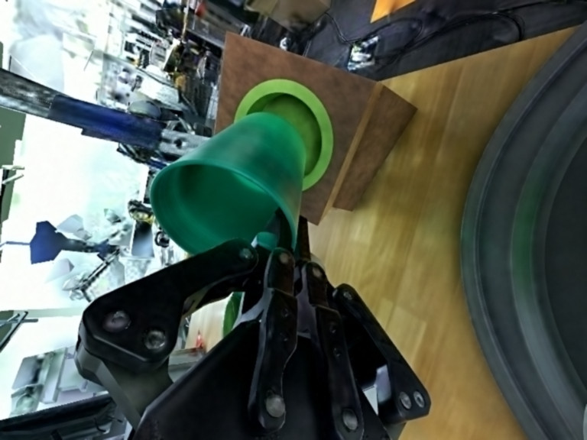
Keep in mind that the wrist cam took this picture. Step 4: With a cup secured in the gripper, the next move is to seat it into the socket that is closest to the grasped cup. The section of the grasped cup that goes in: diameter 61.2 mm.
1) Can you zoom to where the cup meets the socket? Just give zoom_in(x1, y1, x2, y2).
zoom_in(130, 0, 380, 250)
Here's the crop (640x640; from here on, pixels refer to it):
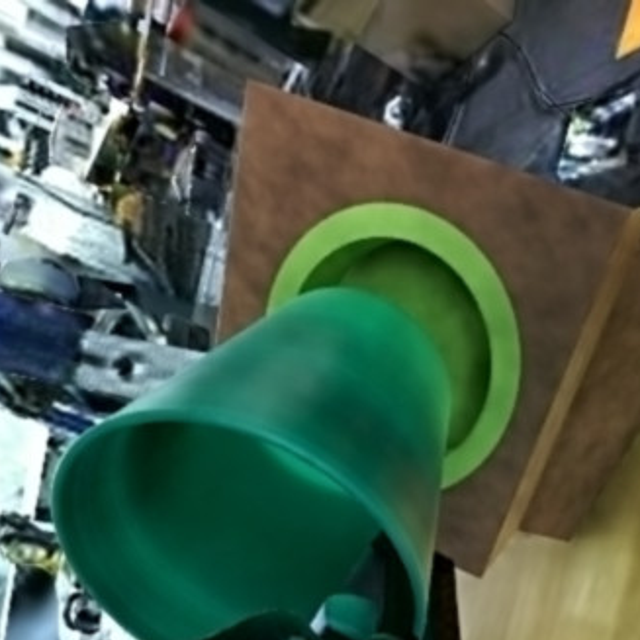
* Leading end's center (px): (355,385)
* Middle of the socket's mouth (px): (382,362)
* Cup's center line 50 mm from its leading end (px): (294,487)
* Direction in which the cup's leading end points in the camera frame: [0.21, -0.67, 0.72]
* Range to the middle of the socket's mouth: 20.2 cm
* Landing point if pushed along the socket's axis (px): (372,379)
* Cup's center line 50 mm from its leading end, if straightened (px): (249,422)

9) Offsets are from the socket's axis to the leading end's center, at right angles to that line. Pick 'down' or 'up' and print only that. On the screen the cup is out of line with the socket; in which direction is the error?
down

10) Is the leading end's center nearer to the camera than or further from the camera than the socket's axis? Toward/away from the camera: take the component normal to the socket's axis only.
Further

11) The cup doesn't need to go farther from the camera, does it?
No, it doesn't.

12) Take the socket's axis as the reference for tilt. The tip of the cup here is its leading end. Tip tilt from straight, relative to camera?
3° away from the camera.

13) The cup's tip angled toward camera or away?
away
